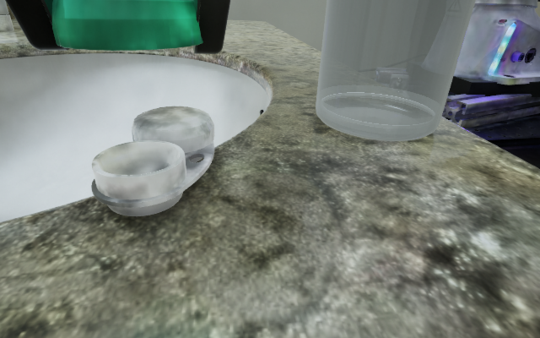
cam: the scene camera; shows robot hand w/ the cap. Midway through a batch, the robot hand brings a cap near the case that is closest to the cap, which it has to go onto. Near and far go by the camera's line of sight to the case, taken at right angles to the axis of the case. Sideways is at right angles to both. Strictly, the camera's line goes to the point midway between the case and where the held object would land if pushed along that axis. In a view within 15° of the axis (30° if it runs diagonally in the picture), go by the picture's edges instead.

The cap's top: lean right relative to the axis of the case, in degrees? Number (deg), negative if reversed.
-1
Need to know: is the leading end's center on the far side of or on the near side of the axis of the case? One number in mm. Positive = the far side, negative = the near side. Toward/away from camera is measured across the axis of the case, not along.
-12
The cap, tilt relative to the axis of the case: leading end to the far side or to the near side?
near side
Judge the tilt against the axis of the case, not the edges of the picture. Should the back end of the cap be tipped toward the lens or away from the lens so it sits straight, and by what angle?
Toward the lens, 2°
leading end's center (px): (135, 42)
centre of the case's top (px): (139, 156)
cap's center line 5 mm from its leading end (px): (132, 19)
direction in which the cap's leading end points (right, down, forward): [-0.01, 0.90, 0.44]
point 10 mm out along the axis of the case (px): (135, 125)
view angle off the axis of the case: 66 degrees
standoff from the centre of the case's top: 35 mm
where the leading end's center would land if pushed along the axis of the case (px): (153, 172)
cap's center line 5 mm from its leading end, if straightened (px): (132, 19)
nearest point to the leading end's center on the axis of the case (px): (121, 36)
